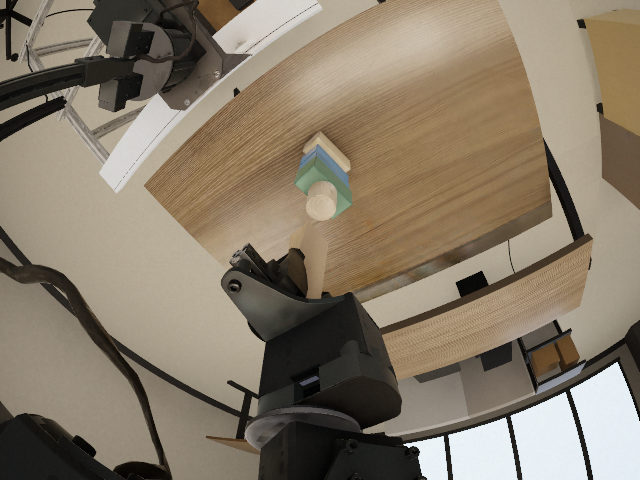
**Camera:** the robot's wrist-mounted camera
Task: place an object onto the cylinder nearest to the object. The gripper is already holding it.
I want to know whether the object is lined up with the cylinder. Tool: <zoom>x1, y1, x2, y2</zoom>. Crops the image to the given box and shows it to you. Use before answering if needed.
<zoom>270, 170, 410, 310</zoom>
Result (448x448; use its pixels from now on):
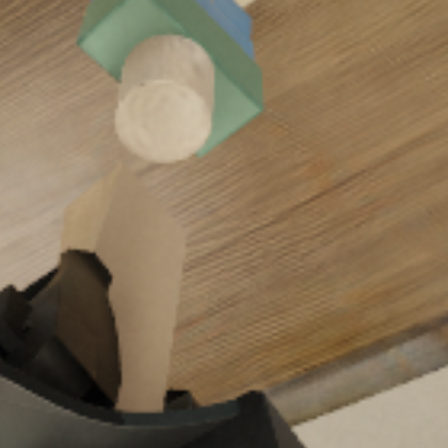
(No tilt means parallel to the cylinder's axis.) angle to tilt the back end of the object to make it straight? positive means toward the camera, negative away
-13°
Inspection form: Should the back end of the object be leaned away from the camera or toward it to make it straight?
The back end should be leaned 13° away from the camera.
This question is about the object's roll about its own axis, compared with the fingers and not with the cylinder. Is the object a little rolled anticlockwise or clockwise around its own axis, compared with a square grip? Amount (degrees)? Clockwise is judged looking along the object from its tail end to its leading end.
Anticlockwise, 6°
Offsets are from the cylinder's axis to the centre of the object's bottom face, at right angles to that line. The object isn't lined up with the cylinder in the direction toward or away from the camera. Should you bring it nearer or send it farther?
Nearer
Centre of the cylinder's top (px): (163, 123)
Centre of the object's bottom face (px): (129, 217)
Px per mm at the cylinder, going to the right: 3.3
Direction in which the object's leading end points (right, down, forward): [0.02, -0.43, 0.90]
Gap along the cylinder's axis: 36.8 mm
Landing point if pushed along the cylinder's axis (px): (140, 143)
